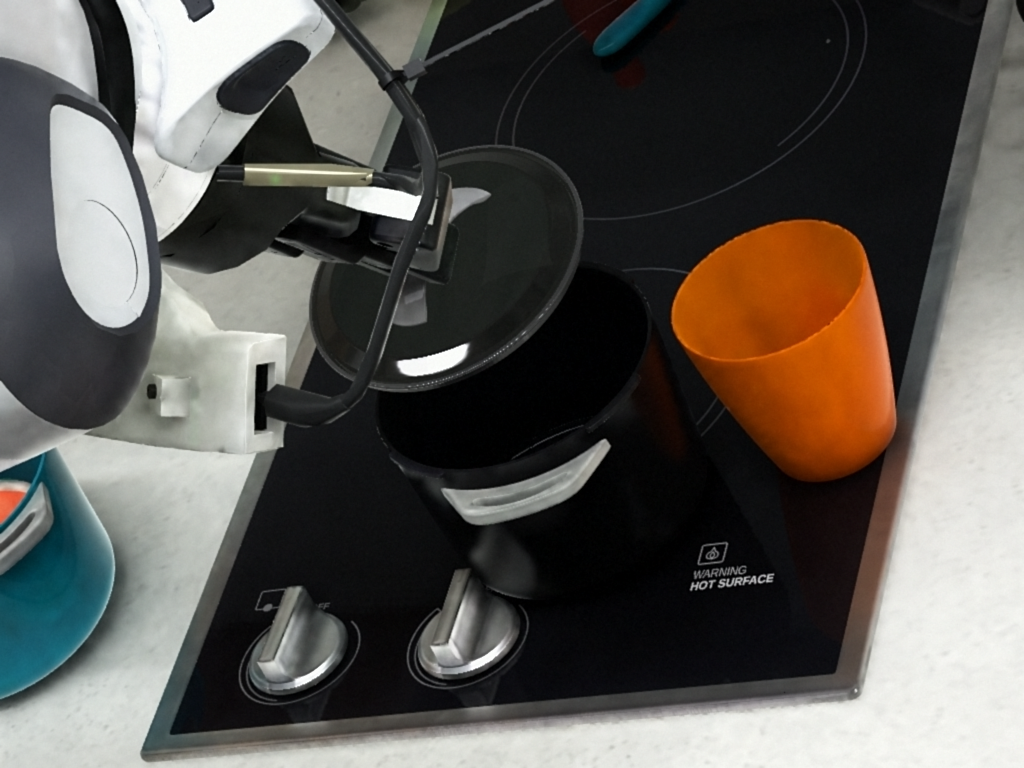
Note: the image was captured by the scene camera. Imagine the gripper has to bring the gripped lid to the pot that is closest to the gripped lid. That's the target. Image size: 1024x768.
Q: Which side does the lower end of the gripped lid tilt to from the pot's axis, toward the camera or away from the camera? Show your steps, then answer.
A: Lower end at (449,271)
10 mm back along its center line: (437,255)
If it were straight, that would be at (438,252)
The difference has a component of 2.1 px toward the camera
At about 1.52 px/mm, that's 2.1 / 1.52 = 1.4 mm
Its back end leans asin(1.4 / 10) = 8° that way, so its lower end points away from the camera
Final answer: Away

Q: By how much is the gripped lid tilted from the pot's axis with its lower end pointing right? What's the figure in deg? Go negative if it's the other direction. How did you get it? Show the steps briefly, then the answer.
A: Lower end at (449,271)
10 mm back along its center line: (437,255)
If it were straight, that would be at (438,252)
The difference has a component of 2.9 px left
At about 2.7 px/mm, that's 2.9 / 2.7 = 1.1 mm
Its back end leans asin(1.1 / 10) = 6° that way, so its lower end points right
Final answer: 6

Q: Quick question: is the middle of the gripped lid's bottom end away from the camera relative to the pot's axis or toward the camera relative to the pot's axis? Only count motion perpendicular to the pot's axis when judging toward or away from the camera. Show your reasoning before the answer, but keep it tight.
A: Lower end at (449,271), pot at (511,365)
Gap along the axis ≈ 54.5 mm
Pushed straight on, it lands at (503,376)
Its miss has a component of 6.2 px toward the camera
Scale that way ≈ 1.56 px/mm
Offset = 6.2 / 1.56 = 4.0 mm
Final answer: Toward

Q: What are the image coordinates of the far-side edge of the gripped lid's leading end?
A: (402,186)

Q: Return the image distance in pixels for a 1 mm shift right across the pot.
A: 2.6
